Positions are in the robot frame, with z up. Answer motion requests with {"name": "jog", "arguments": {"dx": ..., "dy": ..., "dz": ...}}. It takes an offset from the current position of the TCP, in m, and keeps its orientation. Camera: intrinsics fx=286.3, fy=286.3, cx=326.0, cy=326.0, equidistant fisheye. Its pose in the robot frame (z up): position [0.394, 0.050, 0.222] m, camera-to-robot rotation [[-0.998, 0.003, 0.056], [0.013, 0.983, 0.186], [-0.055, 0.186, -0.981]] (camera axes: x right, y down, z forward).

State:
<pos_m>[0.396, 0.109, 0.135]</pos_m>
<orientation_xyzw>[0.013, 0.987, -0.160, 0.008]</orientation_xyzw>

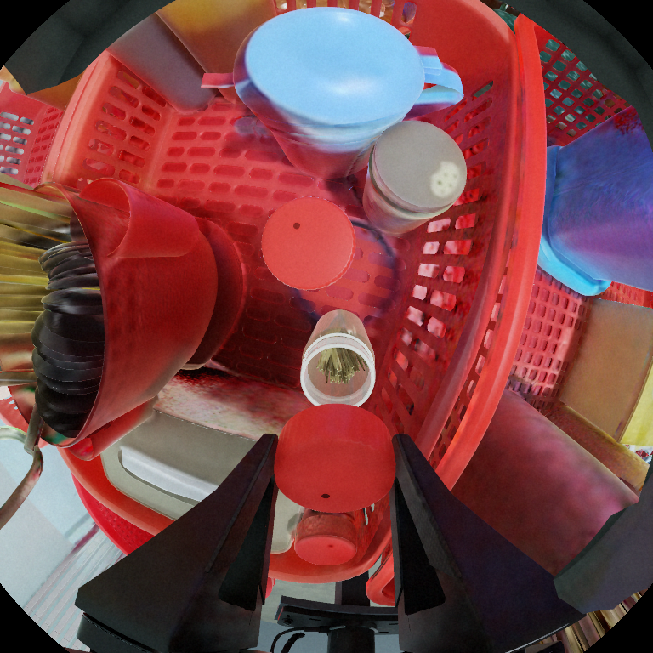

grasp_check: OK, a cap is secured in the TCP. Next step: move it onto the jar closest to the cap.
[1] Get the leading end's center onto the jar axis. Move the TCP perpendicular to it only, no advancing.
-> {"name": "jog", "arguments": {"dx": 0.000, "dy": -0.016, "dz": 0.000}}
